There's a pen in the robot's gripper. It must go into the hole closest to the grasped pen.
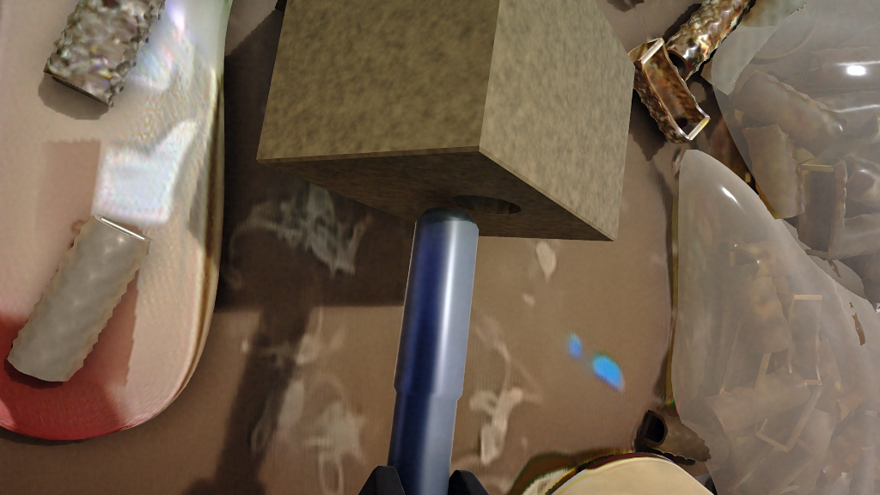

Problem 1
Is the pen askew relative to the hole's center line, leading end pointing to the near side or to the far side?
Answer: far side
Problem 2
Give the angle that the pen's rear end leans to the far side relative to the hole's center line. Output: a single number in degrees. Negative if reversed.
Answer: -6
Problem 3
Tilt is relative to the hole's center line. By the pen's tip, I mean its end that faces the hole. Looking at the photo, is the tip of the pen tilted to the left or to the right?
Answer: To the left.
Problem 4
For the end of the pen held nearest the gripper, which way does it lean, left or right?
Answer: right
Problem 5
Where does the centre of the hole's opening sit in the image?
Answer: [485, 205]
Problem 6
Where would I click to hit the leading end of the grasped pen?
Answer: [448, 214]
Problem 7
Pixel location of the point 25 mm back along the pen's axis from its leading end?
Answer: [433, 339]
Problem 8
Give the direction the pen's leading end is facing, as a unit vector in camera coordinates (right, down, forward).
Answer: [0.12, -0.96, 0.23]
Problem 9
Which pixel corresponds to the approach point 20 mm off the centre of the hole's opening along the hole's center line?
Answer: [471, 303]
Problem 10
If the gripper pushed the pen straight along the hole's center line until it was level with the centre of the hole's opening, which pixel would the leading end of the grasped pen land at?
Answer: [450, 199]
